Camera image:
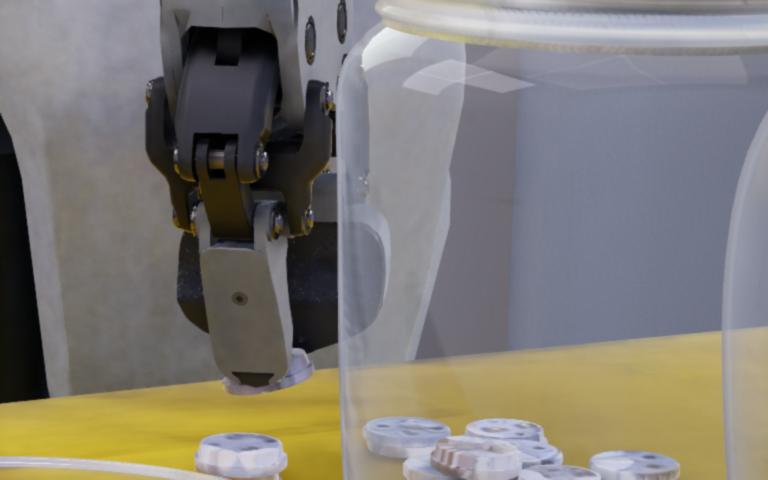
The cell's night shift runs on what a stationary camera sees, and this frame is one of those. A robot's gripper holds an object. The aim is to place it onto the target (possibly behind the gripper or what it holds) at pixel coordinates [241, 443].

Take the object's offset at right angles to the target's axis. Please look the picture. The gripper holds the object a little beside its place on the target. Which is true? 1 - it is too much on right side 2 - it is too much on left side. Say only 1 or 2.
1
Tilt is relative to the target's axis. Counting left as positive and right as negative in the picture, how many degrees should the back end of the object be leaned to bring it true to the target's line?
-13°
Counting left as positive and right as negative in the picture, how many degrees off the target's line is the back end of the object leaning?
13°
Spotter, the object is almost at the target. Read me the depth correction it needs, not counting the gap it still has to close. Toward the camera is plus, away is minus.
+5.8 mm
